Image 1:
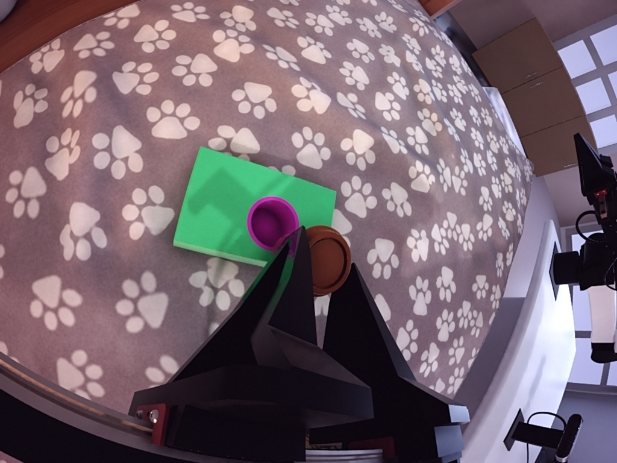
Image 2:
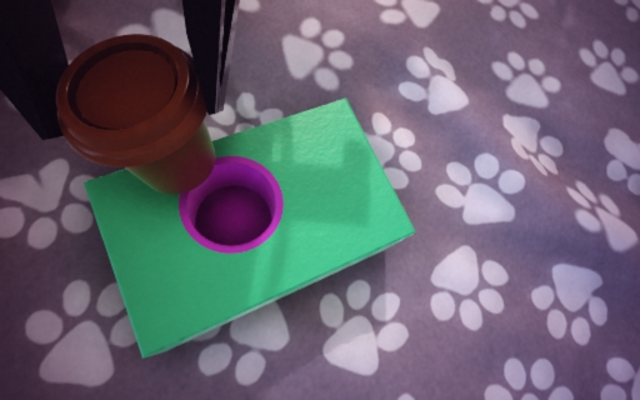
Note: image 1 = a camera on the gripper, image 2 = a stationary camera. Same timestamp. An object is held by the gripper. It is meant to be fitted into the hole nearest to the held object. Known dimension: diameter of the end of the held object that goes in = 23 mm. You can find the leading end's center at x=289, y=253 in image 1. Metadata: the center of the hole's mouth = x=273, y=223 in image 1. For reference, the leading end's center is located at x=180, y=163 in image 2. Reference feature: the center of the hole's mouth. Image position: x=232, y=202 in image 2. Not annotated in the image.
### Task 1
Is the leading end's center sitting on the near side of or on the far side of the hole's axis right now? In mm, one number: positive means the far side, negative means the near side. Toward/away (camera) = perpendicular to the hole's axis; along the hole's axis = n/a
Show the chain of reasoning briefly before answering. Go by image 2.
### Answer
Image 2: leading end at x=180, y=163, hole at x=232, y=202
Image 1: leading end at x=289, y=253, hole at x=273, y=223
Let g be the gap along the axis, d the offset away from image 2's camera, and s the offset to the right in image 2
s ≈ -10.7 mm
In image 2 it looks 12.0 mm out along the axis: 0.3 g + 0.94 d + 0.15 s = 12.0
In image 1 it looks 0.5 mm out along the axis: 0.38 g - 0.65 d - 0.65 s = 0.5
Solving: g = 5.0 mm, d = 12.9 mm
Answer: +12.9
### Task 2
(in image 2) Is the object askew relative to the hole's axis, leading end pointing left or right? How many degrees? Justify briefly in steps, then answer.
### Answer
Leading end at x=180, y=163
30 mm back along its center line: x=128, y=90
If it were straight, that would be at x=156, y=104
The difference has a component of 25.1 px left
At about 5.33 px/mm, that's 25.1 / 5.33 = 4.7 mm
Its rear end leans asin(4.7 / 30) = 9° that way, so its leading end points right
Answer: right, 9 deg
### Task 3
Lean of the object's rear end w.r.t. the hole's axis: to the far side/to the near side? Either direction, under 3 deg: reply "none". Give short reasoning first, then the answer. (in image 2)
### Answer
Leading end at x=180, y=163
30 mm back along its center line: x=128, y=90
If it were straight, that would be at x=156, y=104
The difference has a component of 20.3 px to the far side
At about 4.39 px/mm, that's 20.3 / 4.39 = 4.6 mm
Its rear end leans asin(4.6 / 30) = 9° that way, so its leading end points to the near side
Answer: far side
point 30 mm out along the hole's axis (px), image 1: x=298, y=211
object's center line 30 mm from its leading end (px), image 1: x=324, y=262
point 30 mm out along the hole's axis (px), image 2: x=228, y=160
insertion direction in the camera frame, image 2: [-0.18, 0.31, 0.94]
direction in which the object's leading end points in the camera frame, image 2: [0.02, 0.40, 0.92]
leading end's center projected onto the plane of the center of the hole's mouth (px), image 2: x=183, y=170
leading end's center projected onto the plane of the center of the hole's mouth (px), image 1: x=285, y=254
